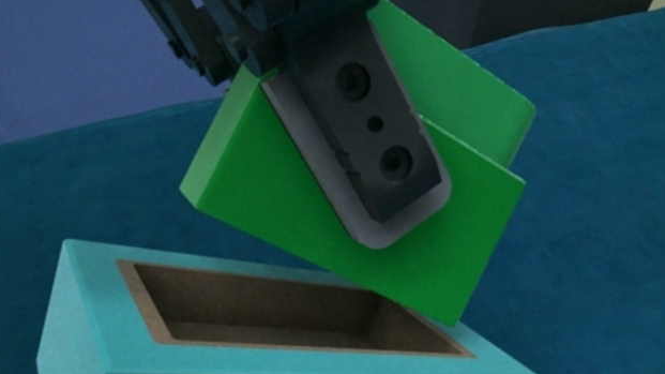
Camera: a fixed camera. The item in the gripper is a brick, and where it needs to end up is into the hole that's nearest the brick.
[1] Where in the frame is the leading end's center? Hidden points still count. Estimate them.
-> [315, 258]

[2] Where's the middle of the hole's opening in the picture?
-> [303, 310]

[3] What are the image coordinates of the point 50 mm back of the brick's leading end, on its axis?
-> [416, 56]

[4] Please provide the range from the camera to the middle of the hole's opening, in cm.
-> 13.3 cm

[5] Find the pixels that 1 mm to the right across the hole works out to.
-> 4.6

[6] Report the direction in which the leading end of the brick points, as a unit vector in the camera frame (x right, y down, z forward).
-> [-0.45, 0.89, -0.01]

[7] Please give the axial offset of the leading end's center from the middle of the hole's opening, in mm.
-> 10.4 mm

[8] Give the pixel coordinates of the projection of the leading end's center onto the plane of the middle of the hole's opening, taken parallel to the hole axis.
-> [302, 301]

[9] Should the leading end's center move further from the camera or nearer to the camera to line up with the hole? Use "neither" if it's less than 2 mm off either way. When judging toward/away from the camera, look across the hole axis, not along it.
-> Nearer

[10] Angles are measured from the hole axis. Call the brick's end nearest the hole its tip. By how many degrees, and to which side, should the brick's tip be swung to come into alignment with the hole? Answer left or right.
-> 10 degrees, right

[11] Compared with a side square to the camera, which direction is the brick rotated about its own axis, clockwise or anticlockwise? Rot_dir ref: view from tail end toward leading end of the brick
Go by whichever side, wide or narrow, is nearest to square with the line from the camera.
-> Anticlockwise

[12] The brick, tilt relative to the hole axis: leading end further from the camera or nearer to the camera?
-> Nearer

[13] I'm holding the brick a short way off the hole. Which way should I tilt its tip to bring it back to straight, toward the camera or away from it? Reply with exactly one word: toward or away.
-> away

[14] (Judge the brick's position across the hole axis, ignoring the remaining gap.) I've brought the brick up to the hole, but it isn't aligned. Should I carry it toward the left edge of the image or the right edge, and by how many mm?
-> The right edge, 0.8 mm

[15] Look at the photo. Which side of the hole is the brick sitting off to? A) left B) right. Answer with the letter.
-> A

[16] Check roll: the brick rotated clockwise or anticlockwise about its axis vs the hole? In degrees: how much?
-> Clockwise, 11°
